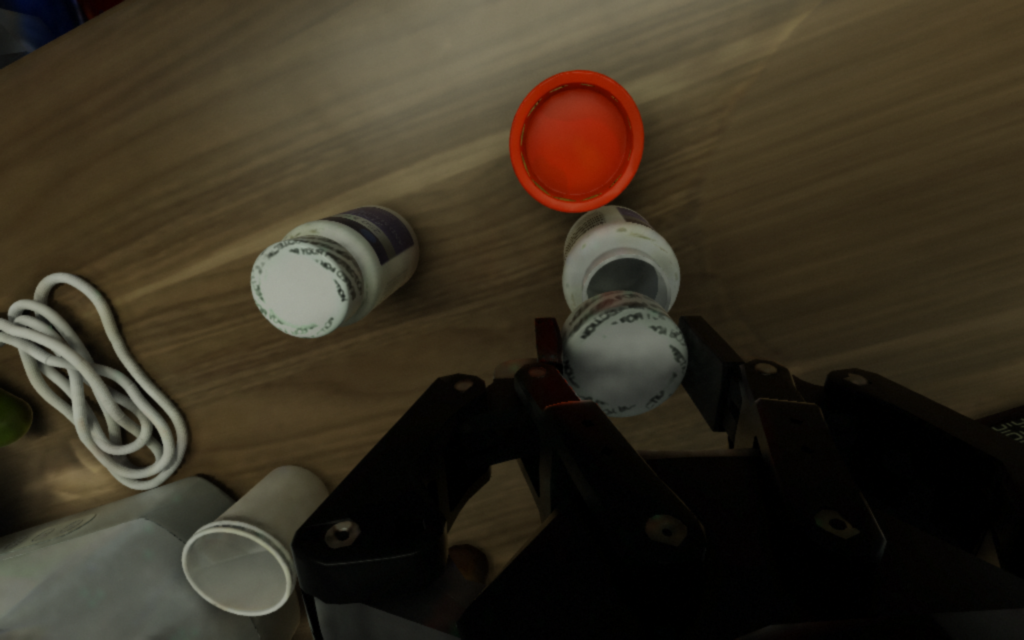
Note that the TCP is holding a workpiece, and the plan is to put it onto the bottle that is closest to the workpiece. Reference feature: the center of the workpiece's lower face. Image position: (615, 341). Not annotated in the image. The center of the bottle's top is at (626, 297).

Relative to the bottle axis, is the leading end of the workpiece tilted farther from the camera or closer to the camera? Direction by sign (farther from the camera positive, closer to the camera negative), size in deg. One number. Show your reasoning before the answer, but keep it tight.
If it were straight, the workpiece would be seen about 22° from end-on
It's seen about 29° from end-on
Its tail end leans 29 - 22 = 7° farther from the camera, so its leading end points closer to the camera
Final answer: -7
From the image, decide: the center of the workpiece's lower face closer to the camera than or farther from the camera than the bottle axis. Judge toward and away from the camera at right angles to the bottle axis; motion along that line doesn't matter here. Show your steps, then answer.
Leading end at (615, 341), bottle at (626, 297)
Gap along the axis ≈ 13.0 mm
Pushed straight on, it lands at (612, 328)
Its miss has a component of 26.3 px farther from the camera
Scale that way ≈ 2.62 px/mm
Offset = 26.3 / 2.62 = 10.0 mm
Final answer: Farther
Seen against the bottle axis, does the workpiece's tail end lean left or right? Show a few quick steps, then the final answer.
Leading end at (615, 341)
10 mm back along its center line: (621, 355)
If it were straight, that would be at (618, 353)
The difference has a component of 2.3 px right
At about 3.17 px/mm, that's 2.3 / 3.17 = 0.7 mm
Its tail end leans asin(0.7 / 10) = 4° that way, so its leading end points left
Final answer: Right
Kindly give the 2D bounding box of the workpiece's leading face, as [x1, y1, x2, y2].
[558, 289, 672, 390]
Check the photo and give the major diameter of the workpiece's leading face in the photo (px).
115 px
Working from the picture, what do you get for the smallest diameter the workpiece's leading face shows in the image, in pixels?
99 px
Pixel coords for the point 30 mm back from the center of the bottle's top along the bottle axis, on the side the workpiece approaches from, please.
(636, 326)
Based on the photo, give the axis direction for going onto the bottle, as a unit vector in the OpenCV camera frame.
[0.11, -0.33, 0.94]
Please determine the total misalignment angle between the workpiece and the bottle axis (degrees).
8°
